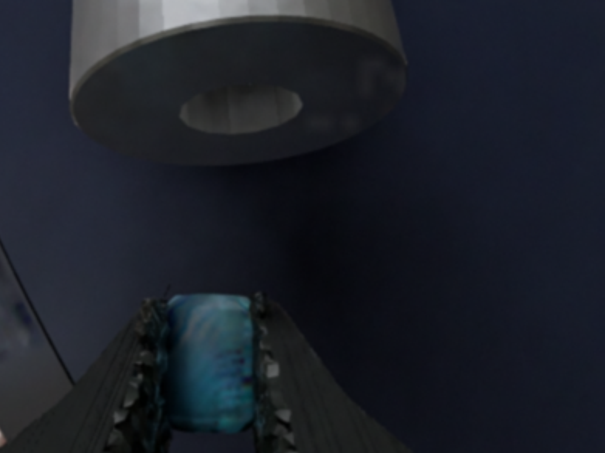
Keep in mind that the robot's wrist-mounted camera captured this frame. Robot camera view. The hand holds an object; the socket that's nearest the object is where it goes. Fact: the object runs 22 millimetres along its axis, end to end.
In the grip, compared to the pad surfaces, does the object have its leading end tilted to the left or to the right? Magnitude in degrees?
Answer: 1° right
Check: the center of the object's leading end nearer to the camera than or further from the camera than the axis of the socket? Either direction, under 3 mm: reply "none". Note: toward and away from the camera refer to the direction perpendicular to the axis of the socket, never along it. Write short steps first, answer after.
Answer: Leading end at [211, 298], socket at [241, 111]
Gap along the axis ≈ 30.0 mm
Pushed straight in, it lands at [198, 130]
Its miss has a component of 15.9 px further from the camera
Scale that way ≈ 2.21 px/mm
Offset = 15.9 / 2.21 = 7.2 mm
So: Further
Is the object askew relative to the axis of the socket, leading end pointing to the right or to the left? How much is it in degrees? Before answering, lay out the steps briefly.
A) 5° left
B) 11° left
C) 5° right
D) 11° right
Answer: Leading end at [211, 298]
20 mm back along its center line: [209, 417]
If it were straight, that would be at [221, 417]
The difference has a component of 11.2 px to the left
At about 6.18 px/mm, that's 11.2 / 6.18 = 1.8 mm
Its tail end leans asin(1.8 / 20) = 5° that way, so its leading end points to the right
So: C
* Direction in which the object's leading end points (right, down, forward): [0.01, -0.93, 0.37]
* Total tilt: 5°
